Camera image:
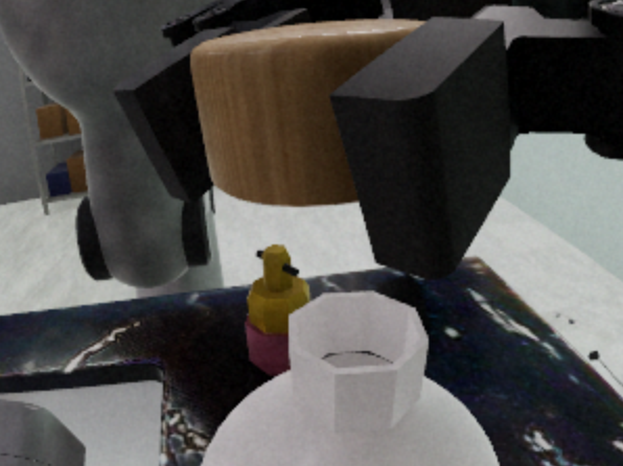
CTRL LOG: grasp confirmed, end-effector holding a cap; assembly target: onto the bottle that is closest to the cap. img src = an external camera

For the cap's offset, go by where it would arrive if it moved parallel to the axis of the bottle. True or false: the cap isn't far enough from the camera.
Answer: True

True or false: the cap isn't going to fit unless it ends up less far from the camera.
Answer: False

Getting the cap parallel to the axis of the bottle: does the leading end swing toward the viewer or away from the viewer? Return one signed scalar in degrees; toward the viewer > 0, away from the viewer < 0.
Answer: 4

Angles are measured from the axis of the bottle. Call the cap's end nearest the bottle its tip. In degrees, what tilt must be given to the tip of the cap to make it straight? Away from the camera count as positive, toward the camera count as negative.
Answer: -4°

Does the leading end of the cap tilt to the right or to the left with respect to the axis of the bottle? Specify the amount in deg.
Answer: right, 4 degrees

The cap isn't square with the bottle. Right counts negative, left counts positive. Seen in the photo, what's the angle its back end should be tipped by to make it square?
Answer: -4°

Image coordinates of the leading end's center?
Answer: x=327, y=157

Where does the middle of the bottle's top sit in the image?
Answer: x=356, y=327

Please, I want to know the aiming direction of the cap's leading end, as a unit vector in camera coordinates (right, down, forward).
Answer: [0.07, 0.83, 0.55]

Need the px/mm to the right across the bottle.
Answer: 5.9

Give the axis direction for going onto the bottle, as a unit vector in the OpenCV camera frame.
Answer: [0.00, 0.87, 0.48]

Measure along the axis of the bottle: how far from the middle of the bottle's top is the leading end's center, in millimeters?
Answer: 30 mm

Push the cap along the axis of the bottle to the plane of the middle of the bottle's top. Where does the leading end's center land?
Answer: x=329, y=348

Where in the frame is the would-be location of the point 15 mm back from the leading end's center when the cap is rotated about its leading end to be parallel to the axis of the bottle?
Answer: x=327, y=40
